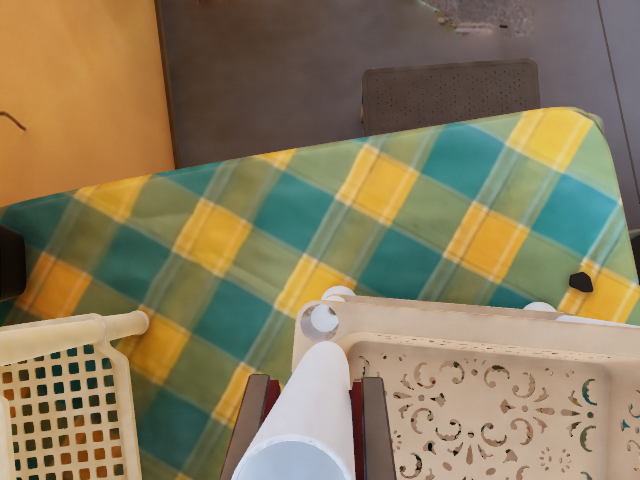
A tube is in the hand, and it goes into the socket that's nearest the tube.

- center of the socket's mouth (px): (319, 323)
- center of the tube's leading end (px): (326, 361)
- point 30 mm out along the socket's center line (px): (313, 330)
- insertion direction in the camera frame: [0.08, 0.08, 0.99]
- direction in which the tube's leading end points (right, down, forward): [0.05, 0.08, 1.00]
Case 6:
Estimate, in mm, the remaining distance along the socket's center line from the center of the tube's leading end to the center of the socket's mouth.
Hard to tell when looking along the axis: probably 11 to 33 mm. A look from the side would settle it.
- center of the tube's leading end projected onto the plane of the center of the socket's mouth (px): (329, 352)
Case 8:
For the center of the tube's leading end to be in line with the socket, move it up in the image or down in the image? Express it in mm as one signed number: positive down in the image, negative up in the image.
-12
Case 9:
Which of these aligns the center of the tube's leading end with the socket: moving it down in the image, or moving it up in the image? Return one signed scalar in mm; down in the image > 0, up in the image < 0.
-12
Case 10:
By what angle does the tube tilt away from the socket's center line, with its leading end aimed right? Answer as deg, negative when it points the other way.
-1
